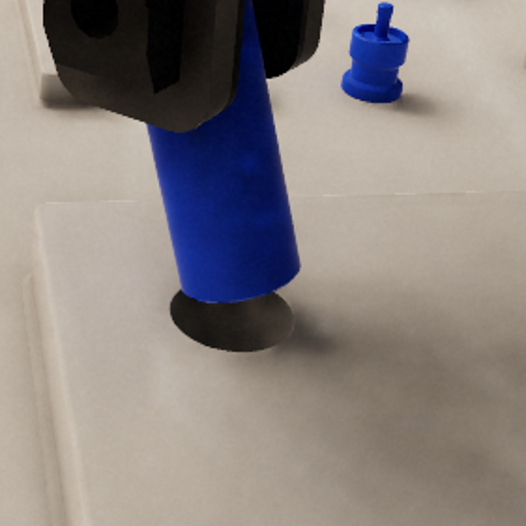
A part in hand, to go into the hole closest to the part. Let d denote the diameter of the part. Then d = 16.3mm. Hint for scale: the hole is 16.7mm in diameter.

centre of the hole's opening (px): (232, 312)
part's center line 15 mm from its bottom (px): (220, 172)
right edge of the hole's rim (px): (294, 321)
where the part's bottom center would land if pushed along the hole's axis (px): (236, 313)
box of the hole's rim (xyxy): [171, 277, 292, 351]
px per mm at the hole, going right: 7.4
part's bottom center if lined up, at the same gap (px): (237, 277)
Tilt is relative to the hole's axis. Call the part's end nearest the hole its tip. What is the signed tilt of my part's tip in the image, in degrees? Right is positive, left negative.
18°
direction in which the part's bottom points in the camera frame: [0.19, 0.96, 0.22]
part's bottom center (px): (241, 278)
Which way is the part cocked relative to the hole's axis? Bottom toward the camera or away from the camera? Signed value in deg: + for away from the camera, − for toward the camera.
-10
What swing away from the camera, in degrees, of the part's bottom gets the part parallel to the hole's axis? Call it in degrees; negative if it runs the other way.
10
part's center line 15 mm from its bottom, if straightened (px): (254, 179)
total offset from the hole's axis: 0.6 mm
